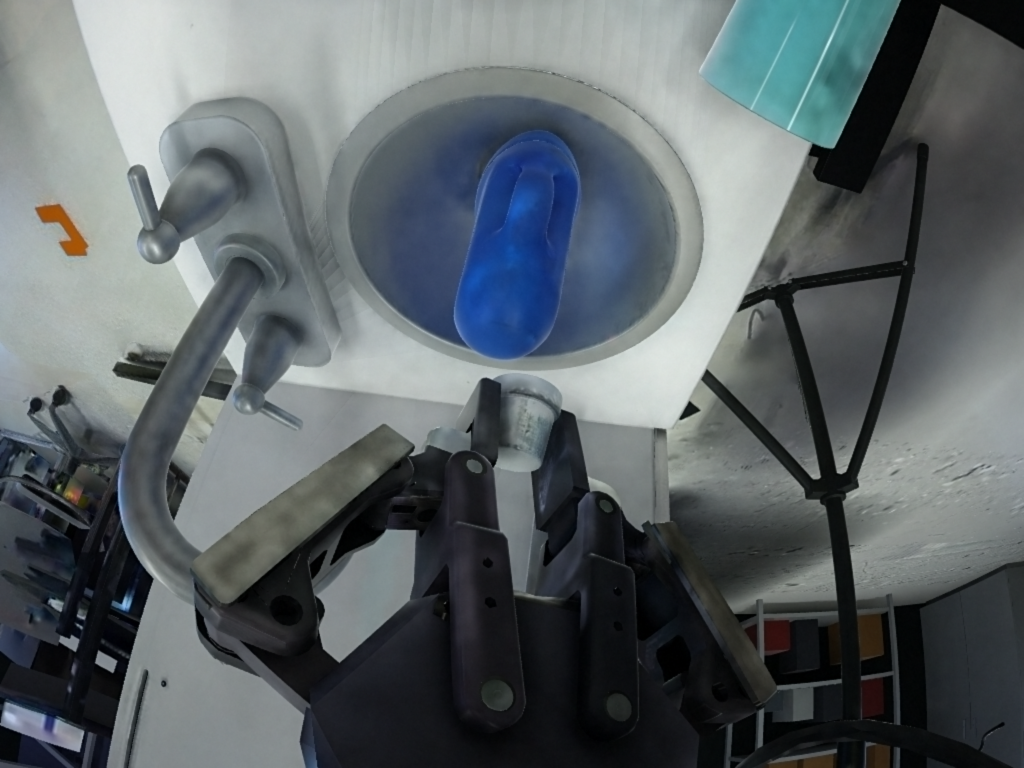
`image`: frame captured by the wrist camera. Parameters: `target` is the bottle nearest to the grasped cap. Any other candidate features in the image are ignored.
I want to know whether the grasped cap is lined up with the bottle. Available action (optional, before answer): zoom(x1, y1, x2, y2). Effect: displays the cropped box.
zoom(430, 280, 650, 500)
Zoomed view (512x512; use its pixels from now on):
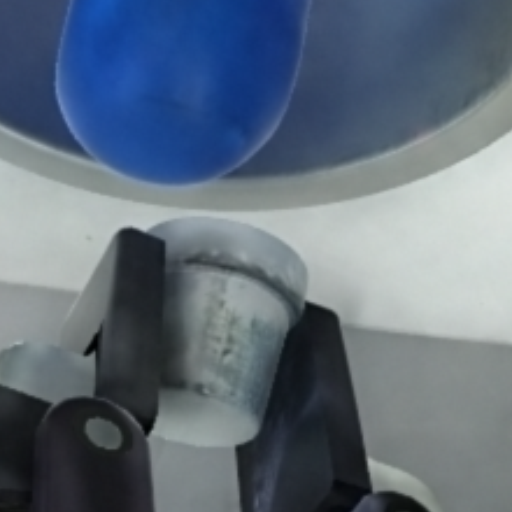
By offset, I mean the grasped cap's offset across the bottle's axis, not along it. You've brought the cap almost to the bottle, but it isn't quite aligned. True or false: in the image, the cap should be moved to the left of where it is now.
True
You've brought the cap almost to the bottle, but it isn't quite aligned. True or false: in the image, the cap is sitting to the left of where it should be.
False
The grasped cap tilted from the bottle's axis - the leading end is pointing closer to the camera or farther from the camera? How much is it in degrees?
closer, 4 degrees
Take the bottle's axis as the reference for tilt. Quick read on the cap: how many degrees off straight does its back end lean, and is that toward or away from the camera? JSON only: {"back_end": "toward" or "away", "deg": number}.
{"back_end": "away", "deg": 4}
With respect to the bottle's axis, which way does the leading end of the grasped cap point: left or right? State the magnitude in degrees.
right, 3 degrees
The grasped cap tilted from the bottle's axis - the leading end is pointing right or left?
right
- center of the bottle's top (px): x=165, y=139
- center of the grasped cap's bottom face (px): x=221, y=266
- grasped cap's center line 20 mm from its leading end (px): x=195, y=390
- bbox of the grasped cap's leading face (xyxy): [135, 215, 309, 311]
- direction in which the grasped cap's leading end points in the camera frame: [0.19, -0.83, 0.53]
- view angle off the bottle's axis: 49 degrees
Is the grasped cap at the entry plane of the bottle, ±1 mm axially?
no
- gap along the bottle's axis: 22 mm
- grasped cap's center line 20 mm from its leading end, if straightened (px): x=205, y=387
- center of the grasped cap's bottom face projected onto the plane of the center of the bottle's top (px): x=236, y=149
